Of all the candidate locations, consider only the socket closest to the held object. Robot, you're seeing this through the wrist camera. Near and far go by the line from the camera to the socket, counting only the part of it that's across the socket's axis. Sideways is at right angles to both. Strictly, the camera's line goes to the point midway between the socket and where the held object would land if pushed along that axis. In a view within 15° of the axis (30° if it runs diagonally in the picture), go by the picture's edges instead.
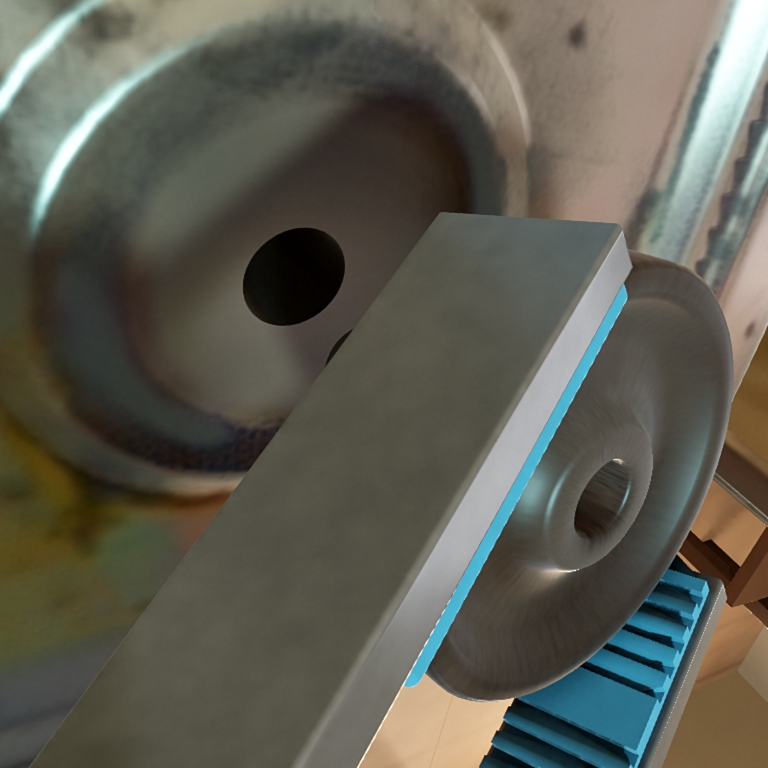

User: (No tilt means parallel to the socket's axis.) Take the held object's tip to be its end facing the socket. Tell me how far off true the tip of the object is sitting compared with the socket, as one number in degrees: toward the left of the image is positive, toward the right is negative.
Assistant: 15°

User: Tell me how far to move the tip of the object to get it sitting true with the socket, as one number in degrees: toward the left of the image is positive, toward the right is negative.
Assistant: -15°

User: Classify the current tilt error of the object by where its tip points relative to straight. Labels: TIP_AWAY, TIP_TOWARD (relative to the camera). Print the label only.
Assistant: TIP_AWAY

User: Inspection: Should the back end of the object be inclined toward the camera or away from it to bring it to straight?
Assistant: The back end should be inclined 3° away from the camera.

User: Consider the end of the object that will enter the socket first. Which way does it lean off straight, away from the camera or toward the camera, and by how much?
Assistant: Away from the camera, 3°

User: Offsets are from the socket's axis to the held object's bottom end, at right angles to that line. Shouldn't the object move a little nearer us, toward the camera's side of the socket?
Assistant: Yes

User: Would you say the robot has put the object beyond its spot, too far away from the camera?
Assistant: Yes

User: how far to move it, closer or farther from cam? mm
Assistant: closer, 3.0 mm
